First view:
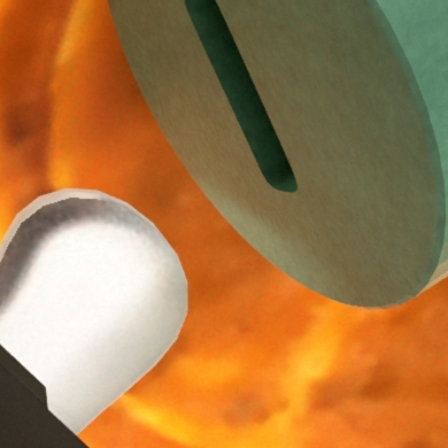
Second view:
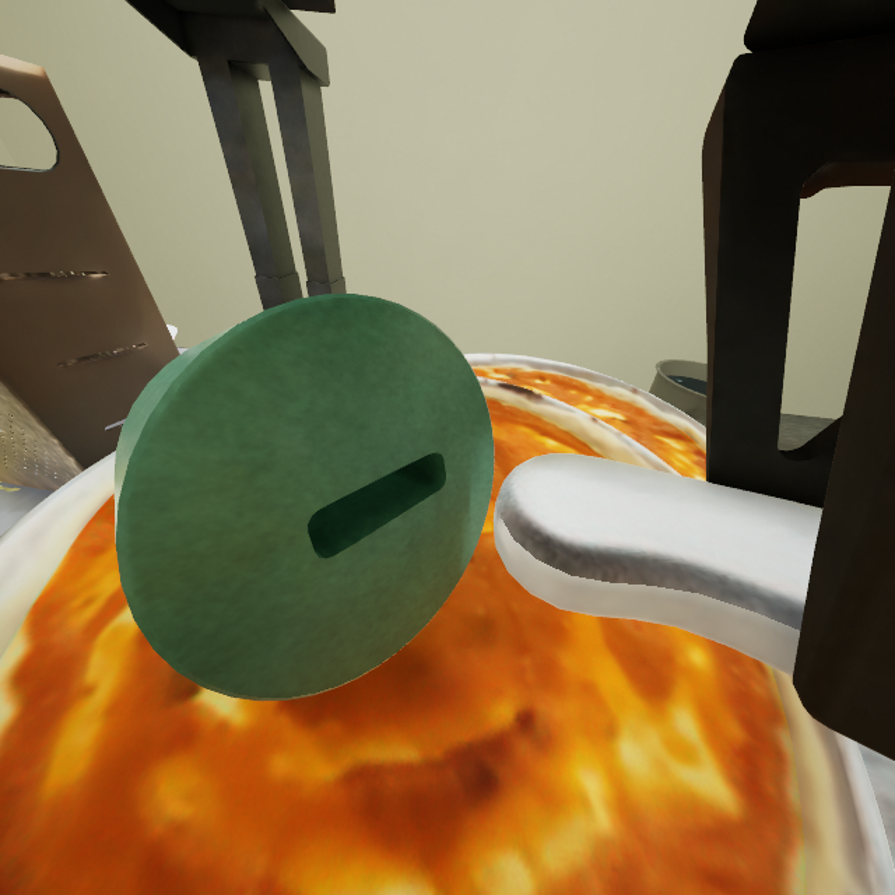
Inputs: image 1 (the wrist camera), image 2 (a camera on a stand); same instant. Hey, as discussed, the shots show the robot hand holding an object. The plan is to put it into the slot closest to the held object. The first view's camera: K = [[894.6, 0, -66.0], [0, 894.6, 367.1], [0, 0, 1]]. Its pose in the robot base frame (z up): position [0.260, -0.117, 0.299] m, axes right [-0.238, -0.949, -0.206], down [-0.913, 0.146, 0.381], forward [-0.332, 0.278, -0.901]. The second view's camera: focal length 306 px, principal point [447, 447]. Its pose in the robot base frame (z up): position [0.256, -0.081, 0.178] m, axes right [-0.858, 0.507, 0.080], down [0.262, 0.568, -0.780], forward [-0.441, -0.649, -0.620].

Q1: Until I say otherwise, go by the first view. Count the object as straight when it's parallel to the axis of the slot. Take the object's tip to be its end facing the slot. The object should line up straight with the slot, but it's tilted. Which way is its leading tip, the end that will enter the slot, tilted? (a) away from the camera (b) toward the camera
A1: b
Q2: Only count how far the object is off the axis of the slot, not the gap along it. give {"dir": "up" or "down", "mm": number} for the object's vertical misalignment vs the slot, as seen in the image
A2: {"dir": "down", "mm": 13}
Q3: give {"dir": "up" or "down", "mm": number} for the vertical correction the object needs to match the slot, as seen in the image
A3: {"dir": "up", "mm": 13}
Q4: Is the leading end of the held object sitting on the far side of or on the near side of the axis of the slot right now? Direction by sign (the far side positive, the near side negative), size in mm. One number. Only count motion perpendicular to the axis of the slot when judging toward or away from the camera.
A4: 2
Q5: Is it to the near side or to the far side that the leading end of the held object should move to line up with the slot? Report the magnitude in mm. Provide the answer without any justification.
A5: Near side, 2 mm
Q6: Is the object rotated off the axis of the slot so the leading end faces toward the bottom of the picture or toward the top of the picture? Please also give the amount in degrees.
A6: Up, 6.9°
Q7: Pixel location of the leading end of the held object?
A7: [161, 232]
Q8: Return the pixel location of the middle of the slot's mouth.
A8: [241, 94]
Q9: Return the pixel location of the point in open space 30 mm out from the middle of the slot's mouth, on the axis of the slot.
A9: [106, 182]
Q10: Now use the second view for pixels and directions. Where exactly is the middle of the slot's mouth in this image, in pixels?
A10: [390, 497]
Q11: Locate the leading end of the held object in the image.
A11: [503, 489]
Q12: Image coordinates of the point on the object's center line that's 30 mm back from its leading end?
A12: [656, 540]
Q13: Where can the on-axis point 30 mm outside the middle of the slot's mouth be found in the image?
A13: [484, 535]
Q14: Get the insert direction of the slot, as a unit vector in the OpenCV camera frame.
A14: [-0.73, -0.13, 0.67]
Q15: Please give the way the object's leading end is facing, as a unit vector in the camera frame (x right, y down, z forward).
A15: [-0.86, -0.25, 0.45]
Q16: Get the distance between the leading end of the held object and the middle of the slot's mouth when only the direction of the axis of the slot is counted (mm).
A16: 26 mm
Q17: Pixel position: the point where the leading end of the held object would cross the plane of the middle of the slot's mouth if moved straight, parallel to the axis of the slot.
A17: [425, 469]
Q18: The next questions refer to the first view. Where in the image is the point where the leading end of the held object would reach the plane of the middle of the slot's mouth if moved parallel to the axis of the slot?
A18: [276, 158]
